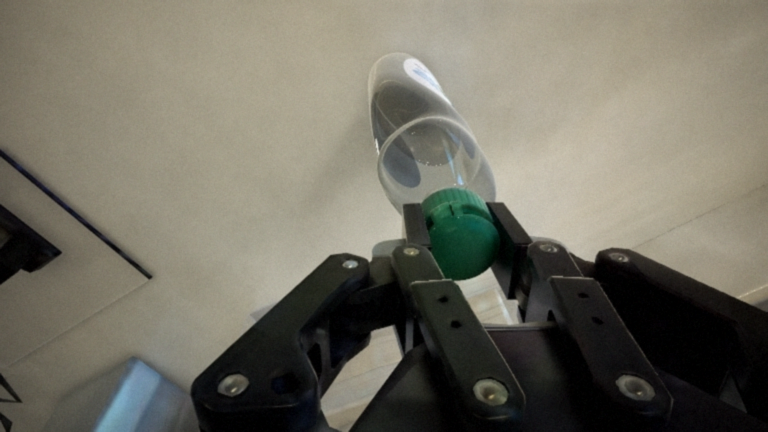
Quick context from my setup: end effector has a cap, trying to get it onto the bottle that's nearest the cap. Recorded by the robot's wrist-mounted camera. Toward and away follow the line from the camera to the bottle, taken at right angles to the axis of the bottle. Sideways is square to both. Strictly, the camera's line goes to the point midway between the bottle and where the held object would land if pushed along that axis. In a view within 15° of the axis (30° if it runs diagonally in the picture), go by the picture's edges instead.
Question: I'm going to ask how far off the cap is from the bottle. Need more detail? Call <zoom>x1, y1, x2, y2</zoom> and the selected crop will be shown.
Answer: <zoom>400, 130, 540, 270</zoom>
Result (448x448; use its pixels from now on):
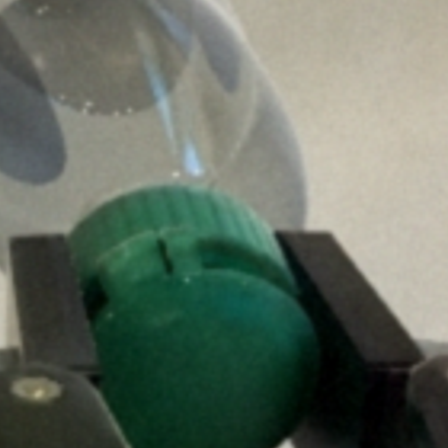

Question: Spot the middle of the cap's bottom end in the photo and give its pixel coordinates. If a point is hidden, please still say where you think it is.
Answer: x=163, y=289

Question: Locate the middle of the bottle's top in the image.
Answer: x=149, y=252

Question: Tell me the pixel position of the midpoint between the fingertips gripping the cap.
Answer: x=158, y=305

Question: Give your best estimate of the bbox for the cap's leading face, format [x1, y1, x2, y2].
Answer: [44, 182, 282, 386]

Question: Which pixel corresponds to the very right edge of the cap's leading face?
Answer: x=280, y=251

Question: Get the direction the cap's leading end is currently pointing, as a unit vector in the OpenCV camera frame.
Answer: [-0.04, -0.51, 0.86]

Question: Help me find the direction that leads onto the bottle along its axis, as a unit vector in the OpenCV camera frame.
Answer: [-0.03, -0.50, 0.87]

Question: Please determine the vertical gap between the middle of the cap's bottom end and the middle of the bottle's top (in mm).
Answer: 18

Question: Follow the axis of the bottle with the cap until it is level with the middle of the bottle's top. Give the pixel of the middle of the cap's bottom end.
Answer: x=140, y=221

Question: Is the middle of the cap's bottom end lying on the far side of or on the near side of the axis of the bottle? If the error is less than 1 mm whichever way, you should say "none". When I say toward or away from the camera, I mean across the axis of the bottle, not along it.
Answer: Near side
